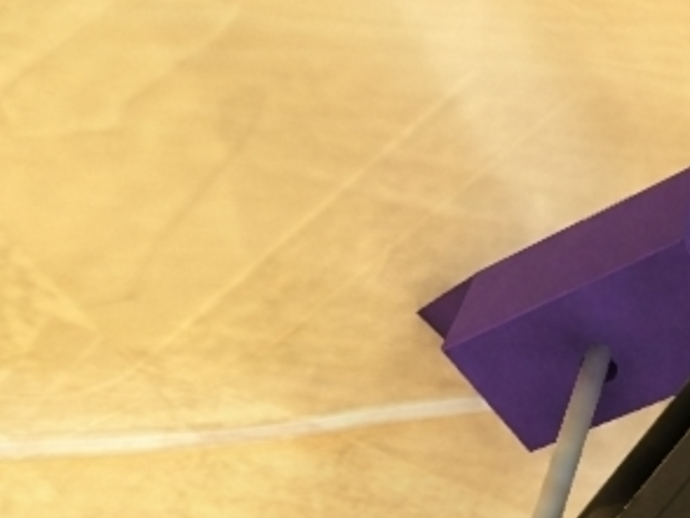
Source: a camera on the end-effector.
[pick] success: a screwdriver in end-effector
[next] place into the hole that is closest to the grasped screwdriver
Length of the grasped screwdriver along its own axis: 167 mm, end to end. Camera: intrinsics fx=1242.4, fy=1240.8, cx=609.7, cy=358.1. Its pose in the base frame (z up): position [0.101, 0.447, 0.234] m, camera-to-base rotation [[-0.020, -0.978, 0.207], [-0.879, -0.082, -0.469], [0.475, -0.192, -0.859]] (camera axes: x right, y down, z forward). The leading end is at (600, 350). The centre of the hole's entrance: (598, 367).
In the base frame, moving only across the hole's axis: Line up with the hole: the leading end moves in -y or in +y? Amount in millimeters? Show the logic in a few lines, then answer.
Move right ≈ 0.8 mm, along [-0.31, -0.87, 0.39]
Move away from the camera ≈ 6.8 mm, along [-0.57, -0.16, -0.81]
y: 0.8 × -0.87 + 6.8 × -0.16 = -1.8 mm
So: 1.8 mm -y

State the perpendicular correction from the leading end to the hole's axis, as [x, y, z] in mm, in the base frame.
[-4.1, -1.7, -5.2]

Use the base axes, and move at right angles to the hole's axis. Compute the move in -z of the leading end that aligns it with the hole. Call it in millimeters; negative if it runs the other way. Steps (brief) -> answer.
Move right ≈ 0.8 mm, along [-0.31, -0.87, 0.39]
Move away from the camera ≈ 6.8 mm, along [-0.57, -0.16, -0.81]
z: 0.8 × 0.39 + 6.8 × -0.81 = -5.2 mm
So: 5.2

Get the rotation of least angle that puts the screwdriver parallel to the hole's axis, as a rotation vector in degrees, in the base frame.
[-1, -1, 0]

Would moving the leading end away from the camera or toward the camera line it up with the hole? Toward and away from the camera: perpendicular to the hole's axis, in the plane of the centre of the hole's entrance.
away

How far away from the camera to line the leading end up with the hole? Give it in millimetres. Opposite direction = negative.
6.8
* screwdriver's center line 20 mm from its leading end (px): (578, 418)
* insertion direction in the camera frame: [0.19, -0.62, 0.76]
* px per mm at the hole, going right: 5.2
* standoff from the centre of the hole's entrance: 3.0 mm
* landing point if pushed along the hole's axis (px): (603, 340)
